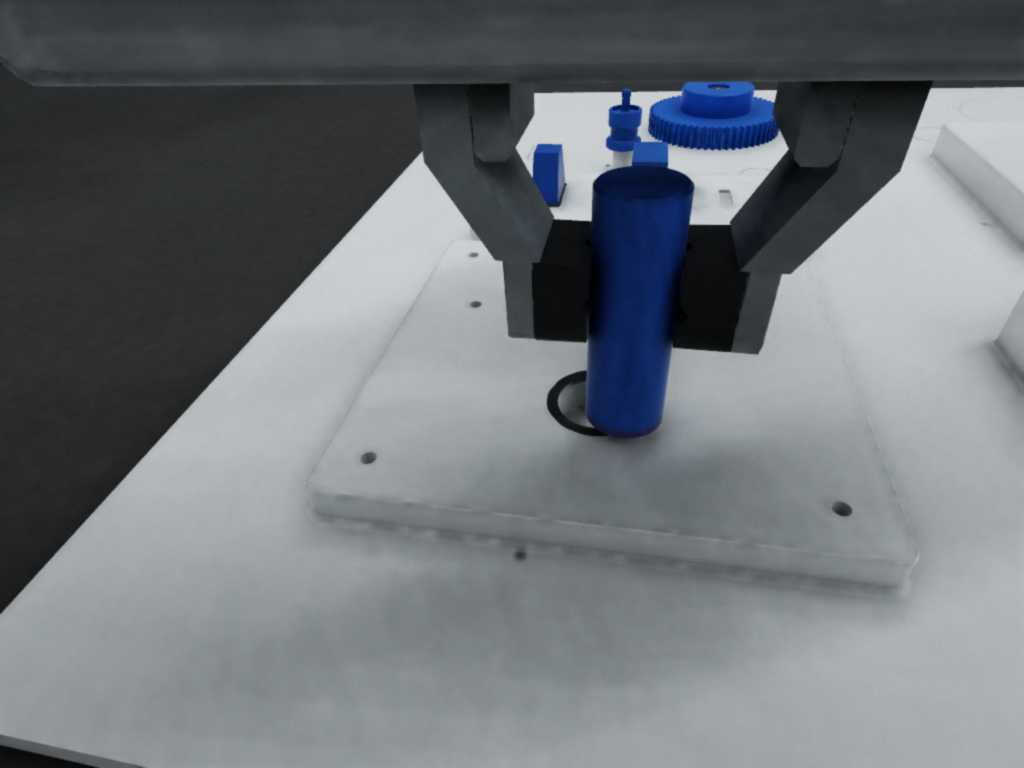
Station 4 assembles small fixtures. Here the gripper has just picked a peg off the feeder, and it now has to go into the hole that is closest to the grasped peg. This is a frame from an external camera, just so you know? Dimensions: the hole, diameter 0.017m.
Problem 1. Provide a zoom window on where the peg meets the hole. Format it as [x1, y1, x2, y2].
[410, 60, 910, 560]
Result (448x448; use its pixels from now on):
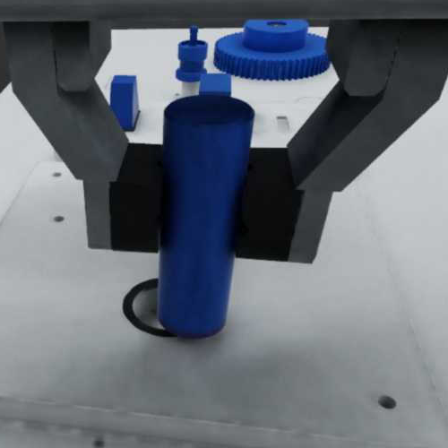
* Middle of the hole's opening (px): [167, 305]
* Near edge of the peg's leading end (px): [190, 340]
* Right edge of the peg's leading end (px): [226, 319]
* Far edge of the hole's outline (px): [169, 284]
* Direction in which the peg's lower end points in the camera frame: [0.05, 0.78, 0.62]
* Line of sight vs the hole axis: 49°
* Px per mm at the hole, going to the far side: 2.6
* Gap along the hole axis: 2 mm
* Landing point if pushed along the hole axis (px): [191, 321]

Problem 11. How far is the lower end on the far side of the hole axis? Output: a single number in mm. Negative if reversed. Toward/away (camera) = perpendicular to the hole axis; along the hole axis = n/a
-5

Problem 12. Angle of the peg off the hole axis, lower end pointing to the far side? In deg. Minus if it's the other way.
-1

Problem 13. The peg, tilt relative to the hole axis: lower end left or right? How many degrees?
0°
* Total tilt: 1°
